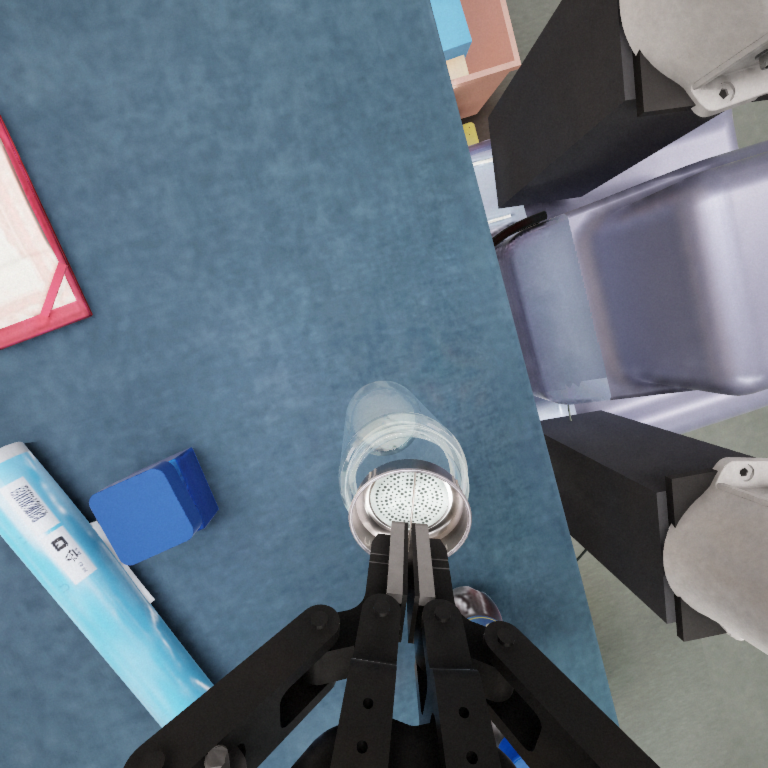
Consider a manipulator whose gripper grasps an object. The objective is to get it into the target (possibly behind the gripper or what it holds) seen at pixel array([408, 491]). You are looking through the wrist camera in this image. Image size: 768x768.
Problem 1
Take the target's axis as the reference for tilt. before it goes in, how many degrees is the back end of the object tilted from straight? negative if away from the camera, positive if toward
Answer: -13.6°

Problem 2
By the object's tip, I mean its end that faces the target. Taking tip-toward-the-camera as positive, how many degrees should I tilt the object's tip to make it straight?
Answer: -13.6 degrees

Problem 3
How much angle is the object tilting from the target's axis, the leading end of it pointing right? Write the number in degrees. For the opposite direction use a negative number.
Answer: 11.1

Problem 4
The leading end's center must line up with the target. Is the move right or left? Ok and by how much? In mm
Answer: right, 0.9 mm
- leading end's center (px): [409, 498]
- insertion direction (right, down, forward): [-0.07, -0.11, 0.99]
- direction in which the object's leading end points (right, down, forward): [0.04, -0.39, 0.92]
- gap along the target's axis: 9.1 mm
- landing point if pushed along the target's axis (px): [406, 491]
